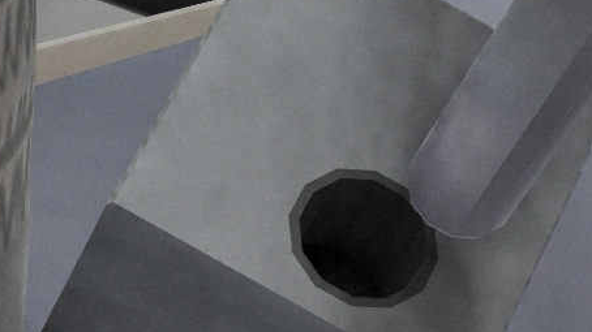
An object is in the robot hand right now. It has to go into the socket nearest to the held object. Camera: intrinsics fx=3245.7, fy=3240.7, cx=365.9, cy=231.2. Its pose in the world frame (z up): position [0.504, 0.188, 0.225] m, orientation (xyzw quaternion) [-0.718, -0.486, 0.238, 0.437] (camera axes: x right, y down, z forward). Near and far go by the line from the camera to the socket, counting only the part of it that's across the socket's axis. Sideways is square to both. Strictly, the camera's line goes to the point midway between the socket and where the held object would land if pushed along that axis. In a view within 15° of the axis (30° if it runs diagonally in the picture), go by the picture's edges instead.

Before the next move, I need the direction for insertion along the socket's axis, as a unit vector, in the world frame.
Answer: [-0.56, 0.00, -0.83]
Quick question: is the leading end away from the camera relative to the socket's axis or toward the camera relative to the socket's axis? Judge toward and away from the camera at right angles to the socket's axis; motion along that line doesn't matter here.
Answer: away
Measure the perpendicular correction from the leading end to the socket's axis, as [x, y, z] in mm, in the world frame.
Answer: [-1.3, -6.6, 0.8]
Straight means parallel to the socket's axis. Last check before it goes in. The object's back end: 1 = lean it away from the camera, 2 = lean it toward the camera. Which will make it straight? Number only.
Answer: 2
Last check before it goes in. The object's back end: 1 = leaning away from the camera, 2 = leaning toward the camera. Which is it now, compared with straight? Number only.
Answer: 1
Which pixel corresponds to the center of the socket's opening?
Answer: (363, 237)
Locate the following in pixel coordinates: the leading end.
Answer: (455, 196)
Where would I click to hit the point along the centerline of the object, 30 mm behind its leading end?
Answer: (560, 38)
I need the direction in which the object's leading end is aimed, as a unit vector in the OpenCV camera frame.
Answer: [-0.32, 0.51, 0.80]
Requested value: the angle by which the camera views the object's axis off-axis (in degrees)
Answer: 38.3°
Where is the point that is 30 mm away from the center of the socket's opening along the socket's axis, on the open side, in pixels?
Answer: (453, 105)
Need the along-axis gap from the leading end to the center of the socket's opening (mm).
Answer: 11 mm
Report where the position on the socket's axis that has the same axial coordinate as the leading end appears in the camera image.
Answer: (394, 192)
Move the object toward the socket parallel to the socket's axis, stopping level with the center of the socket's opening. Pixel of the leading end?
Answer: (423, 241)
